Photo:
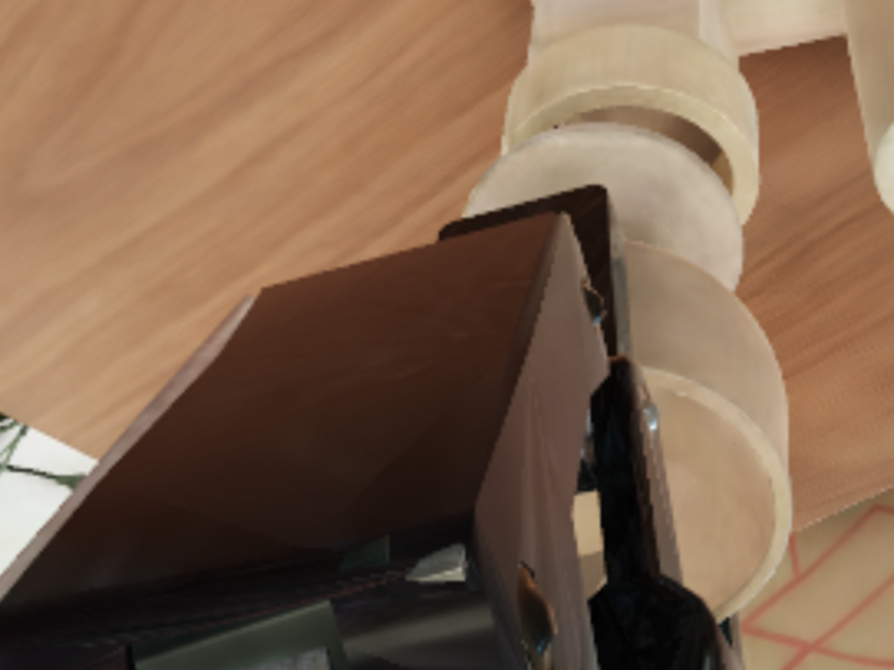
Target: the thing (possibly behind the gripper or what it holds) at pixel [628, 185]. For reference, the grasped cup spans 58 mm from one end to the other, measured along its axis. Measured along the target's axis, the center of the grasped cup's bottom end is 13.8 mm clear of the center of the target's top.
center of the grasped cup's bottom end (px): x=601, y=241
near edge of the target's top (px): x=634, y=85
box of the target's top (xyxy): [498, 87, 759, 272]
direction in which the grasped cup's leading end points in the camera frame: [0.00, -0.54, 0.84]
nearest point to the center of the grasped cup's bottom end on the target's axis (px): x=625, y=250
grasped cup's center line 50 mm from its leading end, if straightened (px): x=583, y=534

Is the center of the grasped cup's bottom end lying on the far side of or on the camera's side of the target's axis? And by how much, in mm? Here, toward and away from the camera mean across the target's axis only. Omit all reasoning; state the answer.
camera's side, 1.8 mm

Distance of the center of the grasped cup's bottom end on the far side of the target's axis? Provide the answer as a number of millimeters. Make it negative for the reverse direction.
-1.8

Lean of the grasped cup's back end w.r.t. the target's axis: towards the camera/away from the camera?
towards

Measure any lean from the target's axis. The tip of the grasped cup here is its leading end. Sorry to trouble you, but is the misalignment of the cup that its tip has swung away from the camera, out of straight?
Yes
